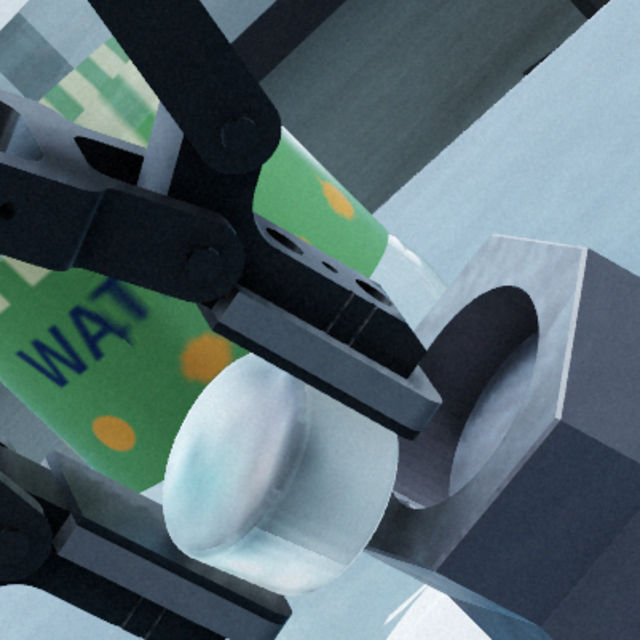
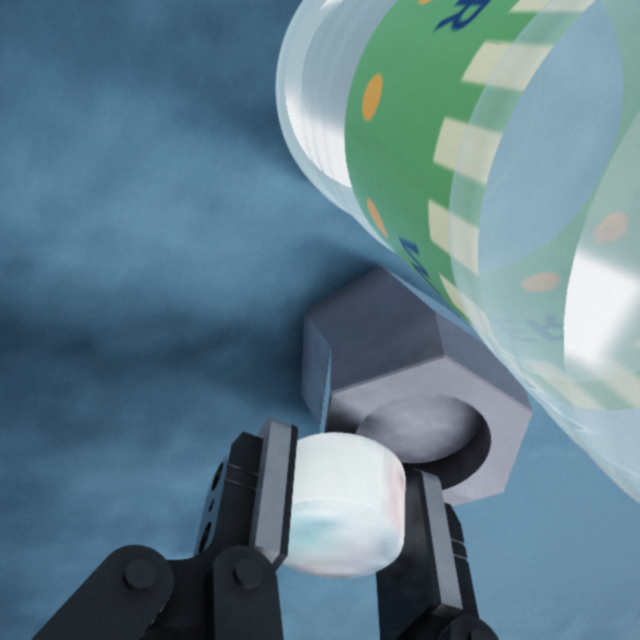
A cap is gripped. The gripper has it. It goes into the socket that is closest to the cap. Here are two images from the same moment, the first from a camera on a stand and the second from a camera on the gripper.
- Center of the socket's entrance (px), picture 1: (462, 396)
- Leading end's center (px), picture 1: (329, 495)
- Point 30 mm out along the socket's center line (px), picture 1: (295, 305)
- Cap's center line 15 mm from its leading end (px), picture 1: (249, 456)
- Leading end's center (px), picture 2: (339, 472)
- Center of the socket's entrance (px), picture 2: (421, 446)
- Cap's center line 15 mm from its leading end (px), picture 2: (335, 526)
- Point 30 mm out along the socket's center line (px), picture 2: (435, 541)
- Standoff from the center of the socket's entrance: 12.1 mm
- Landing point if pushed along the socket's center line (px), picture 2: (339, 437)
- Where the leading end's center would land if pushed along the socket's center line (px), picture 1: (397, 530)
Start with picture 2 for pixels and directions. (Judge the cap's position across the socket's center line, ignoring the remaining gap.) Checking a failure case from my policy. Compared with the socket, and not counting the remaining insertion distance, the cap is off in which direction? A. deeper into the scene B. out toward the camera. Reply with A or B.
B
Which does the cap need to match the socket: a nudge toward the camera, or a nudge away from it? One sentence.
It needs a nudge away from the camera.
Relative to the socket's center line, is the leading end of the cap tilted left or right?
Right
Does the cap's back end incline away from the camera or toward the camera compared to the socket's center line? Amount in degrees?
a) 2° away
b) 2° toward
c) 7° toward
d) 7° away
d
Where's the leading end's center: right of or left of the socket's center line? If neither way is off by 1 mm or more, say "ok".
Left
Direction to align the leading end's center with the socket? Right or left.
Right
